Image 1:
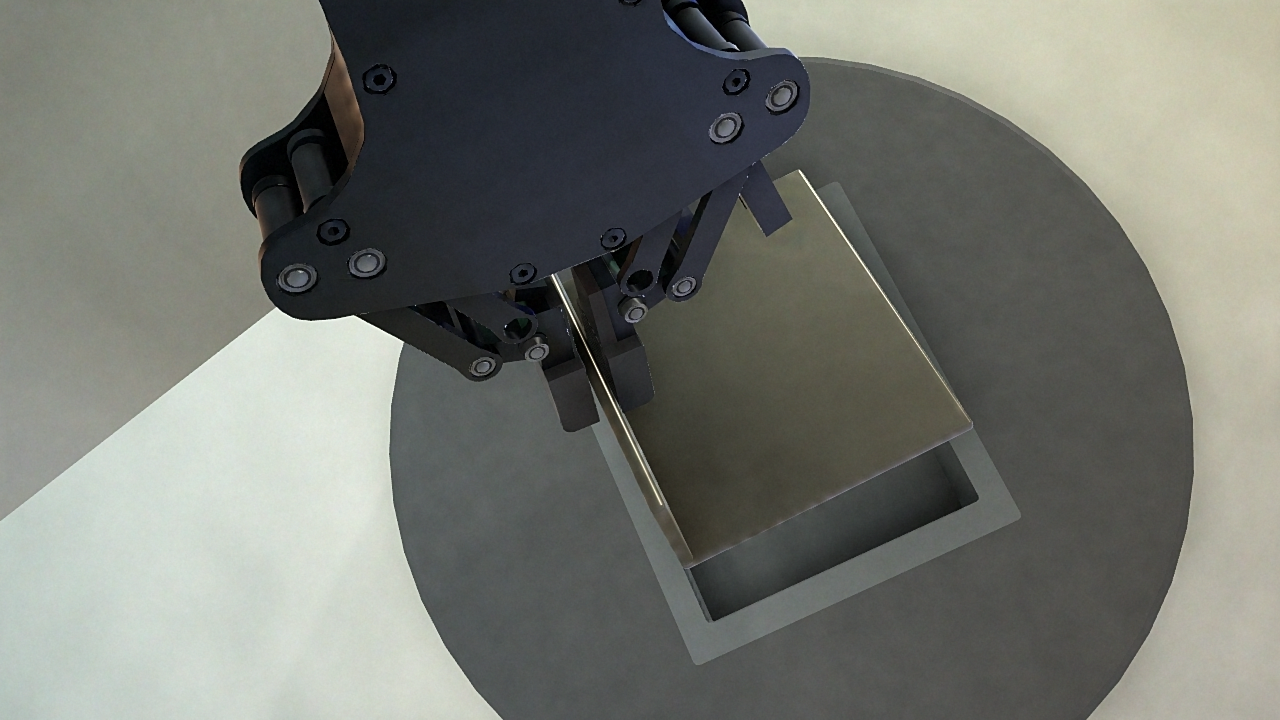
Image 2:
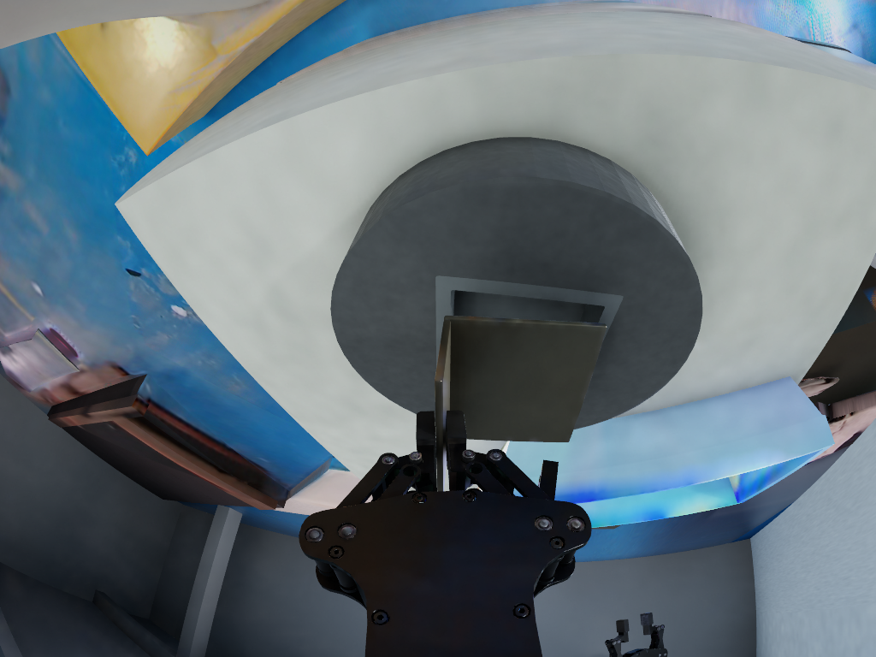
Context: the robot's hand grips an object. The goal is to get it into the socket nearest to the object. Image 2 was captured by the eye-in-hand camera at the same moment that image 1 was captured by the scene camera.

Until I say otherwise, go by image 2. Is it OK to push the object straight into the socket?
Not yet. Swing the object's rear end 4° to the left and 12° away from the viewer, pivoting on its leading end. Twist it 2° clockwise, as seen from its rear end. Move the object 9.2 mm away from the viewer. Then slide it straight in.
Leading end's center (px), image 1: [747, 356]
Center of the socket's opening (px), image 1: [770, 411]
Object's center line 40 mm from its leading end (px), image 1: [728, 267]
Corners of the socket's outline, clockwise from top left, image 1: [578, 330], [827, 215], [980, 499], [707, 624]
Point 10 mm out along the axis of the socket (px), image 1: [769, 403]
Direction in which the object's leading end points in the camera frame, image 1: [0.19, 0.44, 0.88]
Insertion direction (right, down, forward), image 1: [0.13, 0.24, 0.96]
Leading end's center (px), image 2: [516, 386]
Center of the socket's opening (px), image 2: [516, 353]
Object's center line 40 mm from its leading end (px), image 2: [521, 454]
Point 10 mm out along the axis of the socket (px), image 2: [516, 368]
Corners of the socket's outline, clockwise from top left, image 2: [450, 289], [605, 306], [562, 398], [447, 387]
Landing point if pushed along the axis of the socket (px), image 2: [517, 342]
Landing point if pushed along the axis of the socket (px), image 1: [750, 382]
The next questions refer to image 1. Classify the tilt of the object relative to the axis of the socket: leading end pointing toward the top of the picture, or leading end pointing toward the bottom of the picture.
Down
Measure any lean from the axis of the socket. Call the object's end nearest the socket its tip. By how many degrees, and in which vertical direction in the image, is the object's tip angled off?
12° down
